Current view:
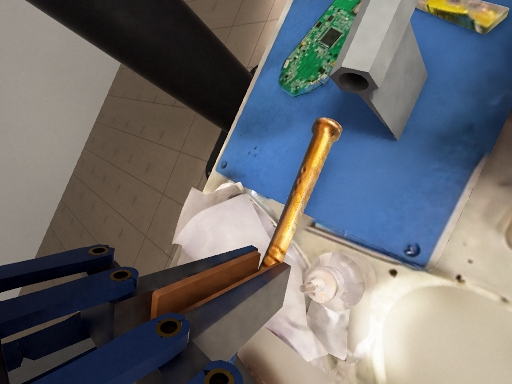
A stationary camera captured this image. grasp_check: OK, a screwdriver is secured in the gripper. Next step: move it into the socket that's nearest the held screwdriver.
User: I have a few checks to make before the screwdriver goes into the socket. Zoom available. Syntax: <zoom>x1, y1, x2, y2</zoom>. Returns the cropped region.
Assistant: <zoom>210, 30, 410, 230</zoom>
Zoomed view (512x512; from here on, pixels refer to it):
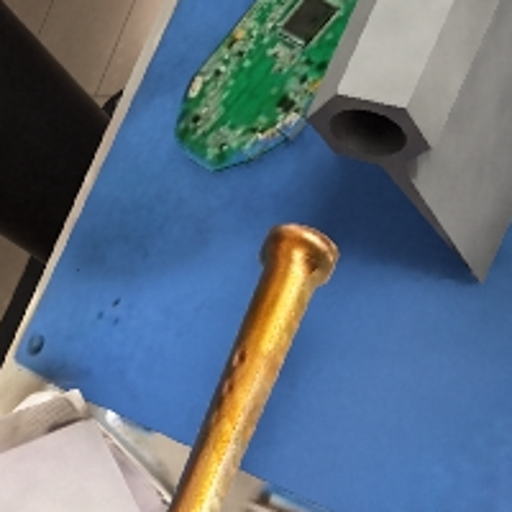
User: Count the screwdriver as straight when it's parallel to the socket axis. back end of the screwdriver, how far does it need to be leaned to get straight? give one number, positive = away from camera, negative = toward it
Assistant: +5.5°
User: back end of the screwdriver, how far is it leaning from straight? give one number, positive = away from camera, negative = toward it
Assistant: -5.5°
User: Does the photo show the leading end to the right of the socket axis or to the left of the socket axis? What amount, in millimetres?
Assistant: 3 mm left
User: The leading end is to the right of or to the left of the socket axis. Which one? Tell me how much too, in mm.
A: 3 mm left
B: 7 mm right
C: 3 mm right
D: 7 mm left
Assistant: A
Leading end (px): [304, 238]
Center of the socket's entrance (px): [366, 133]
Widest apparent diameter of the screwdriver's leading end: 75 px
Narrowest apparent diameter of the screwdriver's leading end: 33 px
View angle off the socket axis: 61.4°
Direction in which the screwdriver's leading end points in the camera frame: [0.39, -0.92, 0.09]
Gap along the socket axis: 24 mm
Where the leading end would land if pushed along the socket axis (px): [353, 128]
